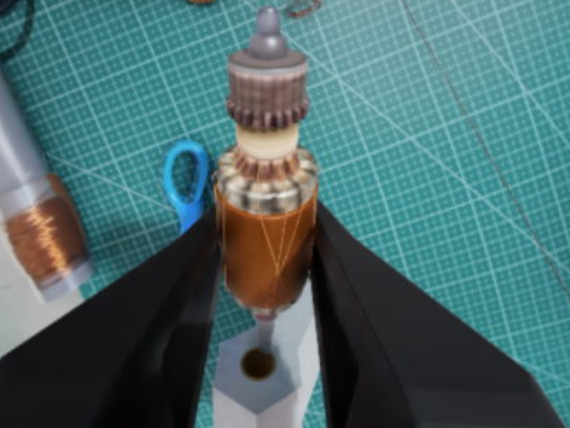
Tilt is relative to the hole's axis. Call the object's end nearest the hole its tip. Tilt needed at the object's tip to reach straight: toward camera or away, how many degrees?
Toward, 21°
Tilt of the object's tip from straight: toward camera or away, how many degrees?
Away, 21°
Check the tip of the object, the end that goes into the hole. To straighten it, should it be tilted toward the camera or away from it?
Toward the camera
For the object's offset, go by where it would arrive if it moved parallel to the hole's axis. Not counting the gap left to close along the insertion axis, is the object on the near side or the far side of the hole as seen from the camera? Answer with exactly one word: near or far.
far
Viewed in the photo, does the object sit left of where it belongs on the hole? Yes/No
No
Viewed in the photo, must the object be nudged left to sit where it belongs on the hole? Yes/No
Yes
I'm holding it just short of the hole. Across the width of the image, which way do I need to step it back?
To the left.
